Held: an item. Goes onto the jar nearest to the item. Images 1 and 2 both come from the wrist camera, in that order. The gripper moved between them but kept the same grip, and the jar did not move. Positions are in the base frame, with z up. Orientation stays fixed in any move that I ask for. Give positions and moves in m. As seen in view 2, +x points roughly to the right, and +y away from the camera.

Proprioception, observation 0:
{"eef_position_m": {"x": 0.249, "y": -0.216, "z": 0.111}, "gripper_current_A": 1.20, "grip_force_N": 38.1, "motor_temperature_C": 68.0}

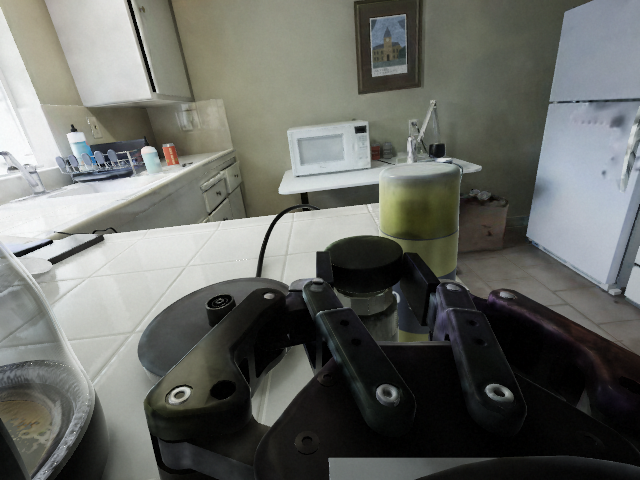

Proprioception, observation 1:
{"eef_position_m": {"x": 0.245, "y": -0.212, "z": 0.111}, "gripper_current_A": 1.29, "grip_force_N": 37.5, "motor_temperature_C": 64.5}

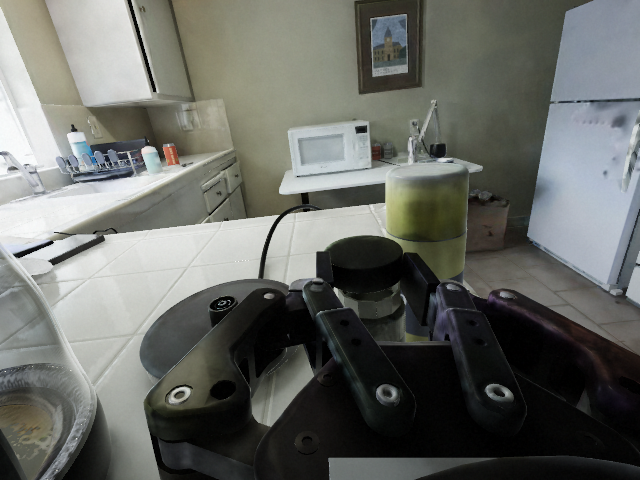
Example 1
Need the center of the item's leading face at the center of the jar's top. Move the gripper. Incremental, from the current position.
{"x": 0.004, "y": 0.008, "z": -0.013}
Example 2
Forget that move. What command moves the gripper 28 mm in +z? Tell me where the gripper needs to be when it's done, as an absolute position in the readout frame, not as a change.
{"x": 0.245, "y": -0.212, "z": 0.139}
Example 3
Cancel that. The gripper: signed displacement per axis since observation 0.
{"x": -0.004, "y": 0.004, "z": 0.000}
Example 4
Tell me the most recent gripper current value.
1.29 A
